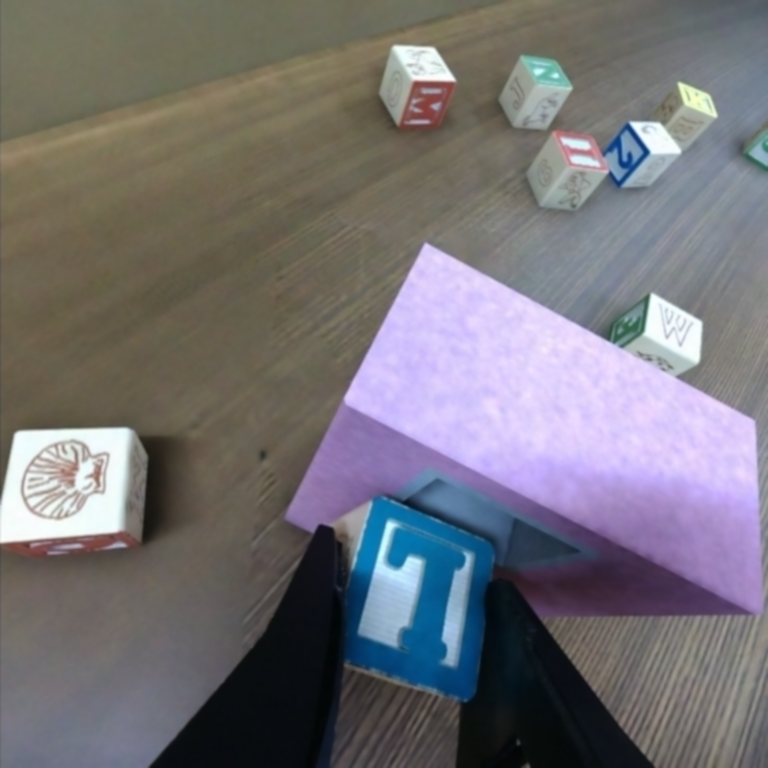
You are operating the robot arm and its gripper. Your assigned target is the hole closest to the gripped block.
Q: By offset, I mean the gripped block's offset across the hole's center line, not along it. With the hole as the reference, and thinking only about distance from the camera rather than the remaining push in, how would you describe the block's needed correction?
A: Closer to the camera

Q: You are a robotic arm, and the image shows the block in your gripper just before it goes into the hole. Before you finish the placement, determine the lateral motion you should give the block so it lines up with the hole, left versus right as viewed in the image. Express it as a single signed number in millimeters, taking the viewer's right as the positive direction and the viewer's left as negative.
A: +14.1 mm

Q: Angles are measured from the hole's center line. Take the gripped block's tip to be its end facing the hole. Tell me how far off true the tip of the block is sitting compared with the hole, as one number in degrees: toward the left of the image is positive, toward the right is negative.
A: 7°
